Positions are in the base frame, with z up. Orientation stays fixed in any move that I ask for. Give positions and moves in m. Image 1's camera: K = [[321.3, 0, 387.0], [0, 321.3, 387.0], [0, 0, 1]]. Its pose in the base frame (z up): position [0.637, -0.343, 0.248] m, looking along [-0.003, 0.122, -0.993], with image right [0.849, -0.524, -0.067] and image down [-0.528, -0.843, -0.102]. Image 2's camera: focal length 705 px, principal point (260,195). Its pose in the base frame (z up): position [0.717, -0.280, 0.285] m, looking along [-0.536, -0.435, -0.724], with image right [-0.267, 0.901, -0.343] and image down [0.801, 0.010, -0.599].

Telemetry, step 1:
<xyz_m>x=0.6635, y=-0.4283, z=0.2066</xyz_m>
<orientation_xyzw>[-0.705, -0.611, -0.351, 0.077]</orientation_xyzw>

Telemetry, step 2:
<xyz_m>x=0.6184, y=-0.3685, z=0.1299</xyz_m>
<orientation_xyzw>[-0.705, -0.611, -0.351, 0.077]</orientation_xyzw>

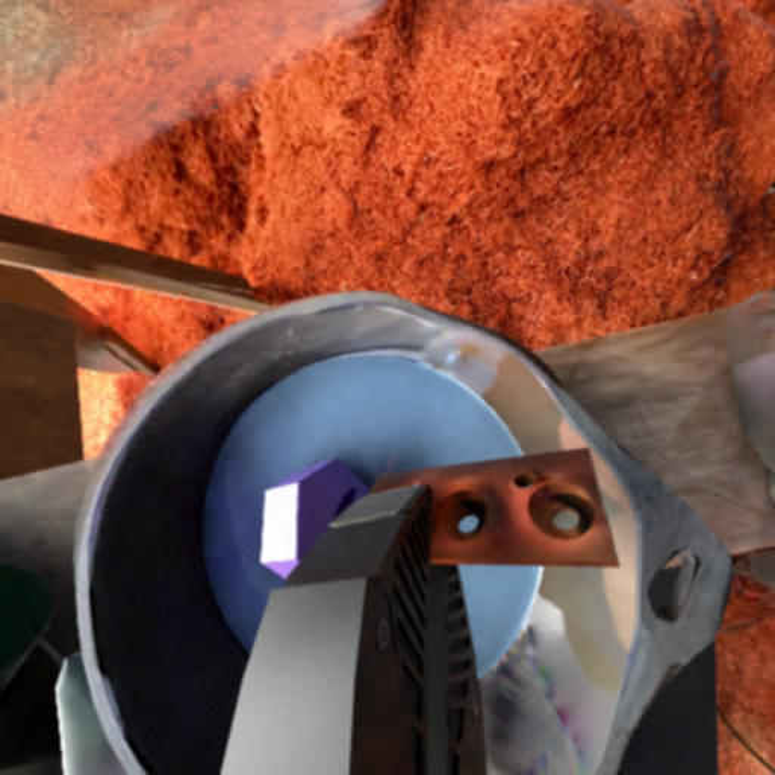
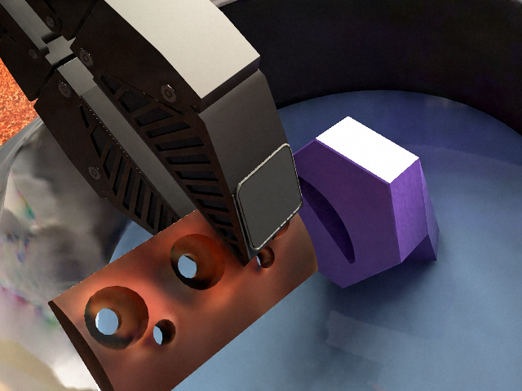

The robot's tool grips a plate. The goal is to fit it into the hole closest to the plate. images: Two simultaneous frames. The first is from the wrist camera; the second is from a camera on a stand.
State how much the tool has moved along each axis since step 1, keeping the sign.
x=-0.0451, y=0.0598, z=-0.0767
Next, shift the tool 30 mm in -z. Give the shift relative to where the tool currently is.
x=0.0000, y=0.0000, z=-0.0300
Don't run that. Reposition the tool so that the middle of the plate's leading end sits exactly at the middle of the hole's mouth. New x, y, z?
x=0.5975, y=-0.3701, z=0.1003
